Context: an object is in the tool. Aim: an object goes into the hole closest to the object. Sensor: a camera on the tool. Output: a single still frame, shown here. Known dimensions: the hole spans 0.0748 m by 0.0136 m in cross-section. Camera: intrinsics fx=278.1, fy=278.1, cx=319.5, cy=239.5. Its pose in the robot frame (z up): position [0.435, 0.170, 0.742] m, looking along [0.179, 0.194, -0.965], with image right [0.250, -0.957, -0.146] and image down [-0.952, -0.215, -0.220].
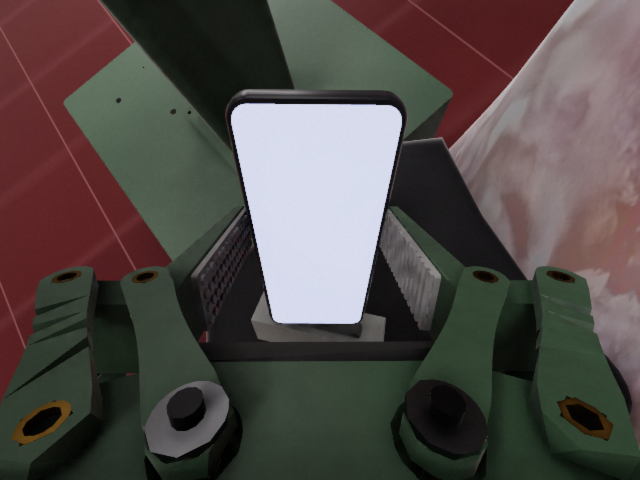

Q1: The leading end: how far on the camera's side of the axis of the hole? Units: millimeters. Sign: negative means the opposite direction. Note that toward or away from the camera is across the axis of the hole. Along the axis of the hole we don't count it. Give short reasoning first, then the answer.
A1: Leading end at (316, 320), hole at (315, 320)
Gap along the axis ≈ 8.3 mm
Pushed straight in, it lands at (316, 325)
Its miss has a component of 4.8 px closer to the camera
Scale that way ≈ 1.17 px/mm
Offset = 4.8 / 1.17 = 4.1 mm
=> 4.1

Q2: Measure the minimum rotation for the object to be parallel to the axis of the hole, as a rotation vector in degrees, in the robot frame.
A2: [1, -3, 0]

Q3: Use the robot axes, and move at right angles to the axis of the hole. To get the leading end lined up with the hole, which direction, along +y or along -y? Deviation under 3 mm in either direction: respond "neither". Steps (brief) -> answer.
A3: Move right ≈ -0.7 mm, along [0.26, -0.95, -0.16]
Move farther from the camera ≈ 4.1 mm, along [0.82, 0.31, -0.49]
y: -0.7 × -0.95 + 4.1 × 0.31 = 1.9 mm
=> neither

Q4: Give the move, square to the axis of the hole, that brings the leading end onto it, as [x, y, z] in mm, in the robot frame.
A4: [3.1, 1.9, -1.9]

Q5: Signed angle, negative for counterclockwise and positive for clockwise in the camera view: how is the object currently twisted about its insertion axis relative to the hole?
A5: -13°

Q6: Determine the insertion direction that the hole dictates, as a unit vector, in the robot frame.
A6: [-0.52, 0.00, -0.86]

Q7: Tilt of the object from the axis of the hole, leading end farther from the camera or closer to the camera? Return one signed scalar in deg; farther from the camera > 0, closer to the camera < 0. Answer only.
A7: -3

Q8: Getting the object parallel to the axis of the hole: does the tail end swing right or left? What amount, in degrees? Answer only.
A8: 0°
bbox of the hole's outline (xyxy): [269, 303, 363, 339]
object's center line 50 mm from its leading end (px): (316, 280)
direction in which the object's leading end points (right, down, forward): [-0.01, 0.72, 0.70]
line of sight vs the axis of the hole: 27°
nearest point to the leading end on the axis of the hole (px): (315, 315)
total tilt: 3°
